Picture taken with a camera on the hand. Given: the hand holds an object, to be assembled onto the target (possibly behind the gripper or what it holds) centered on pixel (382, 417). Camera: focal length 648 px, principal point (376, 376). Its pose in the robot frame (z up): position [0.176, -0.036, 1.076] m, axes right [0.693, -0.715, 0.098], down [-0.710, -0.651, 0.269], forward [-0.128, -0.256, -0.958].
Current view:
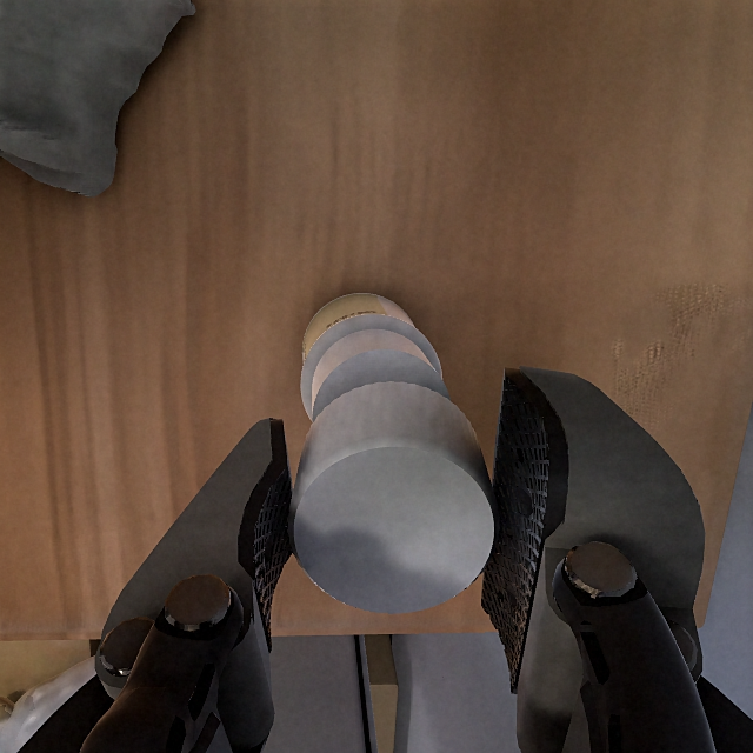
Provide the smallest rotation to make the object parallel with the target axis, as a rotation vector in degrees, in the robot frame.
[-1, 9, 0]
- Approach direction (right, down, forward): [-0.10, -0.27, 0.96]
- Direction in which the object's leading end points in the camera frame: [0.00, -0.38, 0.92]
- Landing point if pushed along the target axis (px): (382, 434)
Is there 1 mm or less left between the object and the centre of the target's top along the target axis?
No
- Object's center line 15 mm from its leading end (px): (392, 505)
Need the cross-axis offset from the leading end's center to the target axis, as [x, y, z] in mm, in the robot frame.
[3.0, 2.7, 0.0]
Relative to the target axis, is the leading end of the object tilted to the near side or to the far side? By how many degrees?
4.8 deg to the near side
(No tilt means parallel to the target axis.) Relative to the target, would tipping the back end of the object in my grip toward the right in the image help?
Yes
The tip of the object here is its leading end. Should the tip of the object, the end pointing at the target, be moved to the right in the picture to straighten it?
No
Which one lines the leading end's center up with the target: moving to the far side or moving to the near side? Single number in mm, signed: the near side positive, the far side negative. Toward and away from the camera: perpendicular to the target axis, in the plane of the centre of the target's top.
+3.8
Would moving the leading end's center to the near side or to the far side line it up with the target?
Near side
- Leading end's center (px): (391, 463)
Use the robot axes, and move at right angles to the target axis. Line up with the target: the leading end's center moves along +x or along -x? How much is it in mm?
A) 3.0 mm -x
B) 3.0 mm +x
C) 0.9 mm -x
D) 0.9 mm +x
B
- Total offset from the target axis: 4.0 mm
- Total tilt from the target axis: 8.9 deg
